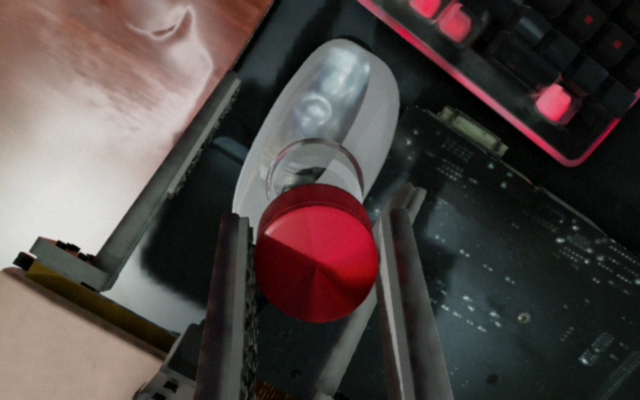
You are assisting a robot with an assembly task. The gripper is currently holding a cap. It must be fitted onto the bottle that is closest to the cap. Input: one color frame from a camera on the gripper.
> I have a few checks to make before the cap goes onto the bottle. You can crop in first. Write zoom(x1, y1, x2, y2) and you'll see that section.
zoom(160, 120, 440, 400)
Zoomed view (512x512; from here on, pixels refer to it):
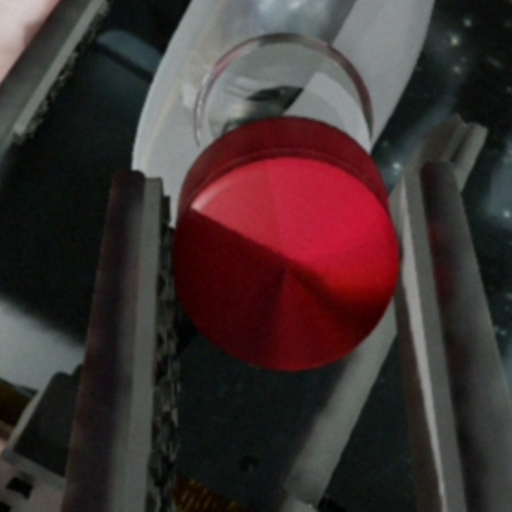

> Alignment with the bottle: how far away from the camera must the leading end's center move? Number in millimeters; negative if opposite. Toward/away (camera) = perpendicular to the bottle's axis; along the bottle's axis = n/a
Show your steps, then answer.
Leading end at (284, 218), bottle at (284, 149)
Gap along the axis ≈ 6.8 mm
Pushed straight on, it lands at (284, 204)
Its miss has a component of 54.7 px away from the camera
Scale that way ≈ 6.56 px/mm
Offset = 54.7 / 6.56 = 8.3 mm
=> -8.3

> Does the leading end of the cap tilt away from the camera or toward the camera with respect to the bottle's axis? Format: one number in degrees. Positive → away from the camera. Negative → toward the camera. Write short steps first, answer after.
Leading end at (284, 218)
10 mm back along its center line: (285, 245)
If it were straight, that would be at (285, 241)
The difference has a component of 3.7 px away from the camera
At about 7.08 px/mm, that's 3.7 / 7.08 = 0.5 mm
Its rear end leans asin(0.5 / 10) = 3° that way, so its leading end points toward the camera
=> -3

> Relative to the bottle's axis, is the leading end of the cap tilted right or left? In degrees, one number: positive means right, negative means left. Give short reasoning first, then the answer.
Leading end at (284, 218)
10 mm back along its center line: (285, 245)
If it were straight, that would be at (285, 241)
The difference has a component of 0.3 px right
At about 7.46 px/mm, that's 0.3 / 7.46 = 0.0 mm
Its rear end leans asin(0.0 / 10) = 0° that way
=> 0

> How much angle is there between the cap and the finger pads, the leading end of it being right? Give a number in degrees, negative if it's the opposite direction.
1
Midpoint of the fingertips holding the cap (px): (284, 230)
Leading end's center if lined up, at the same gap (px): (285, 161)
